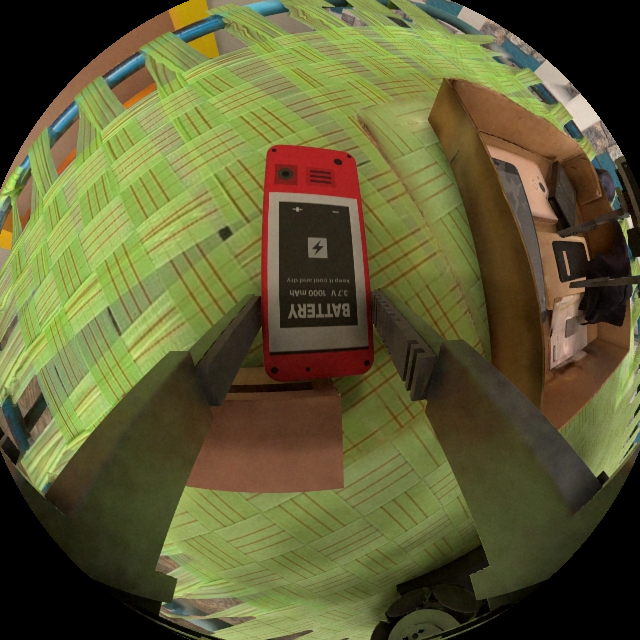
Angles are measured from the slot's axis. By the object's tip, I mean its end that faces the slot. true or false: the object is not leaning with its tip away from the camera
true
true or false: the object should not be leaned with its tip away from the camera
false
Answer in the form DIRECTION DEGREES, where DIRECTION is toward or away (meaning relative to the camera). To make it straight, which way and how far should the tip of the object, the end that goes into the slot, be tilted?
away 3
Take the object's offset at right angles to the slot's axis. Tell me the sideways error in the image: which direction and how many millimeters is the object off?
Right, 26.2 mm
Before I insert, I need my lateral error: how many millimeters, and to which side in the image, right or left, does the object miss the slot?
26.2 mm, right
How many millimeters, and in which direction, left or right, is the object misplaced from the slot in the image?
26.2 mm, right
